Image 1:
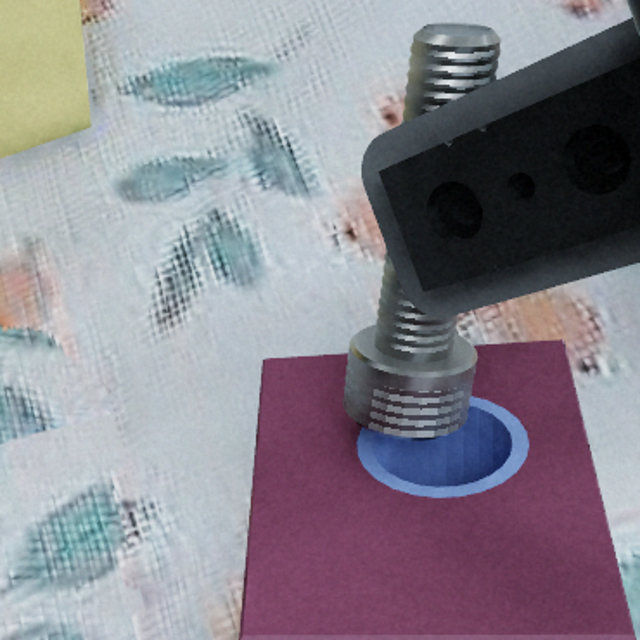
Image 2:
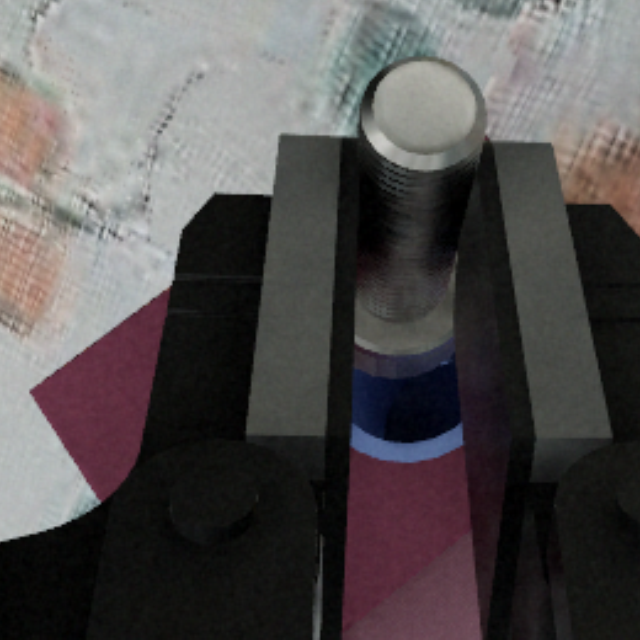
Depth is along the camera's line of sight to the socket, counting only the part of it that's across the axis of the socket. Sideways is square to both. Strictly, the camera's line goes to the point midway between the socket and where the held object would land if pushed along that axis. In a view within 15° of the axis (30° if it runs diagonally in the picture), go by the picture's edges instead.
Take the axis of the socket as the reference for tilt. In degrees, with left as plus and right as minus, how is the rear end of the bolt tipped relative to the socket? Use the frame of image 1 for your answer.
-9°
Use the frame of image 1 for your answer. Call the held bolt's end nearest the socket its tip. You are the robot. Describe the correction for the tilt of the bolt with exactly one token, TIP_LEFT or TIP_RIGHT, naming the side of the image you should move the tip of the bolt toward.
TIP_RIGHT
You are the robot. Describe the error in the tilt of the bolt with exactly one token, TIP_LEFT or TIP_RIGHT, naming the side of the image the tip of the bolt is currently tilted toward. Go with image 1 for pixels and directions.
TIP_LEFT
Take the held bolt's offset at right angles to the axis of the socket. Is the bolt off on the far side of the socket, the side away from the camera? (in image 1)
Yes
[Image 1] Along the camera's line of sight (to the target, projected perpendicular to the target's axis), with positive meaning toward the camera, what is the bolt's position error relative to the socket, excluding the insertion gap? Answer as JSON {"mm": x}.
{"mm": -2}
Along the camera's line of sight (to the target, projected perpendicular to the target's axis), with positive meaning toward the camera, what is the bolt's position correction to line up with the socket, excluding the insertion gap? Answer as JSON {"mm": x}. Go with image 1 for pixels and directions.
{"mm": 2}
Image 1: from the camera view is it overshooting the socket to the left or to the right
to the left
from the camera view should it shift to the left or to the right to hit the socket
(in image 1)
to the right
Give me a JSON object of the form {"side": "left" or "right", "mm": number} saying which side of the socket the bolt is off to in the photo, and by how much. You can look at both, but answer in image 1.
{"side": "left", "mm": 5}
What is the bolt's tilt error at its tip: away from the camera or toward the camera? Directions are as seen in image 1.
The tip is off by 10° toward the camera.
